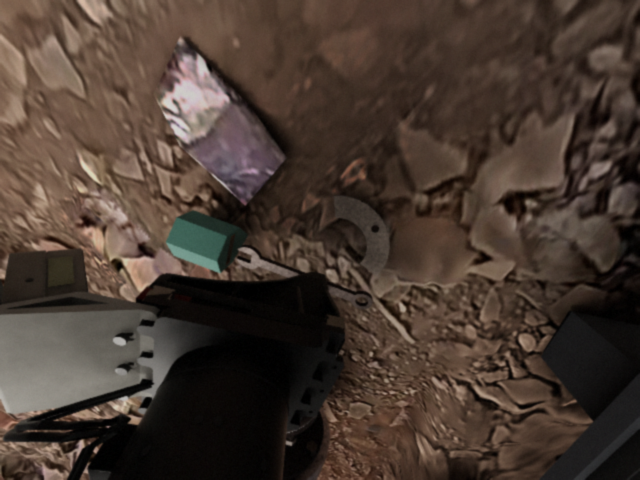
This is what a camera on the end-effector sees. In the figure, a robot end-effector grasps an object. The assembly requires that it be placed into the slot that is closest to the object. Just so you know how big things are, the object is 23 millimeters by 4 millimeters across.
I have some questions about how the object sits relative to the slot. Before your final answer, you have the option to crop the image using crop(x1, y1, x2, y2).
crop(200, 190, 300, 290)
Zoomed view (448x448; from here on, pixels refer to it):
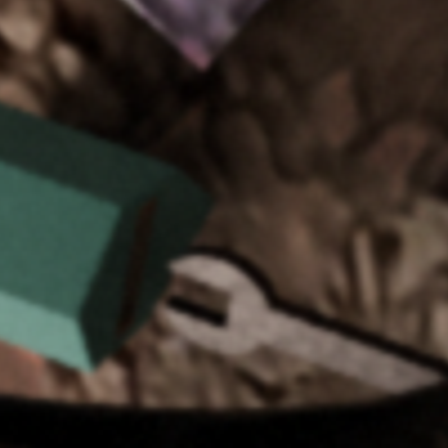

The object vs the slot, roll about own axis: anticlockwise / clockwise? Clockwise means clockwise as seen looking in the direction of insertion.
Anticlockwise

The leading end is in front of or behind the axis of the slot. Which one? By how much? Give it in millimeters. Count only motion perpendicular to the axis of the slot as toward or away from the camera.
Can't tell exactly from this view: probably between 6.0 mm in front and 5.0 mm behind. A closer look or another angle would help.

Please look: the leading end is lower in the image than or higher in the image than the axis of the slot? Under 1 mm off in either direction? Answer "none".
none
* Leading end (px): (169, 281)
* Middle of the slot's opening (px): (135, 270)
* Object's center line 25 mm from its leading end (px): (290, 327)
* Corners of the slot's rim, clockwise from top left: (138, 219), (154, 207), (133, 316), (117, 331)
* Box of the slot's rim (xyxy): [117, 207, 154, 331]
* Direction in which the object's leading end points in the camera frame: [-0.94, -0.35, 0.02]
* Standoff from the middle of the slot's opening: 6.4 mm
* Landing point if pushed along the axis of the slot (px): (139, 269)
